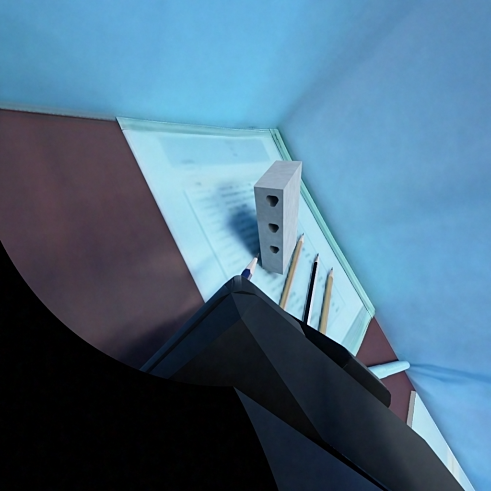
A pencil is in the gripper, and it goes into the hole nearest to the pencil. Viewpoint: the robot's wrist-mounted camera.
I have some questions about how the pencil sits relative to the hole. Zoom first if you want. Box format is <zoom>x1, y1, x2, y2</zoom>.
<zoom>200, 210, 300, 310</zoom>
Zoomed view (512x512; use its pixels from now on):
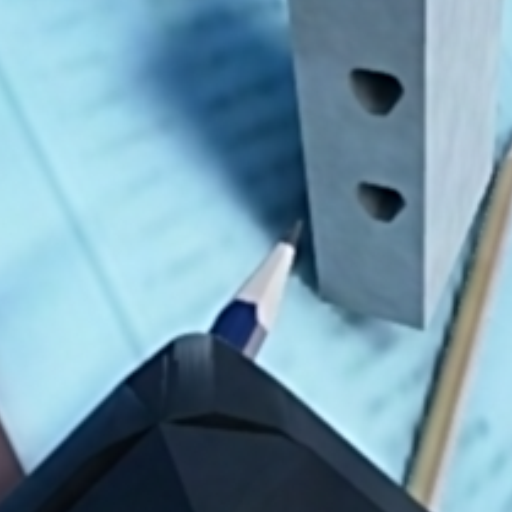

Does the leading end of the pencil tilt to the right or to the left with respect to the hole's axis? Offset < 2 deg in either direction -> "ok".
ok

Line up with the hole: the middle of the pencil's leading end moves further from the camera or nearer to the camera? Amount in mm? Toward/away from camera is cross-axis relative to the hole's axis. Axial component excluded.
Nearer, 2 mm

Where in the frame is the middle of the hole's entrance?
(375, 90)

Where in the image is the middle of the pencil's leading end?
(300, 220)

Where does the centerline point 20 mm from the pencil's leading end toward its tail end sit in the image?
(244, 324)

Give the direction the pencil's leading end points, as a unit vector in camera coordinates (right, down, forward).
[0.40, -0.64, 0.66]

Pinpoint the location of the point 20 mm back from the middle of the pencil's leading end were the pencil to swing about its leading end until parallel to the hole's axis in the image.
(239, 327)

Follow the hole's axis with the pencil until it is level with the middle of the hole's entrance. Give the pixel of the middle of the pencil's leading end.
(371, 97)

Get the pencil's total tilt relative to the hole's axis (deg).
4 deg
